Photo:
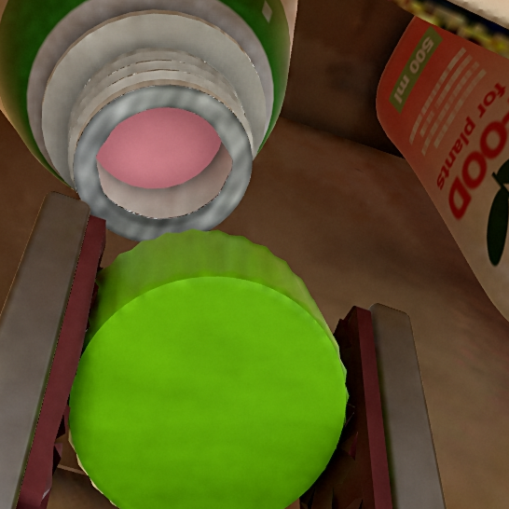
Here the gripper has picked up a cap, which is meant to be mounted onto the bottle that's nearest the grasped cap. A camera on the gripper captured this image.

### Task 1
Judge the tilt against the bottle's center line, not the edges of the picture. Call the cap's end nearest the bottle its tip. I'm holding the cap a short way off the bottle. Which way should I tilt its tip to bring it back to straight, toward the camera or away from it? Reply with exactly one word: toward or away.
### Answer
toward

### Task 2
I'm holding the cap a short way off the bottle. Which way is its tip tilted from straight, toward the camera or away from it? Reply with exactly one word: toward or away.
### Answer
away

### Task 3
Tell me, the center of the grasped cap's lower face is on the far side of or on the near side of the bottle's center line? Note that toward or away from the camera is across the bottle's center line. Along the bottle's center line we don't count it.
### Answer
Far side

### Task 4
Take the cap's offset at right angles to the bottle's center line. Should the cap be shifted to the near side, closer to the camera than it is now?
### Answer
Yes
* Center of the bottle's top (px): [163, 168]
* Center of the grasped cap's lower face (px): [196, 353]
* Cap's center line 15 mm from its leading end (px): [208, 405]
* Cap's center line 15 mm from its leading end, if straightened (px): [211, 440]
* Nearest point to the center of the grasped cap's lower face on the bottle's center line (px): [183, 280]
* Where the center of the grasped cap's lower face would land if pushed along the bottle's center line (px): [174, 233]
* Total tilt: 18 deg
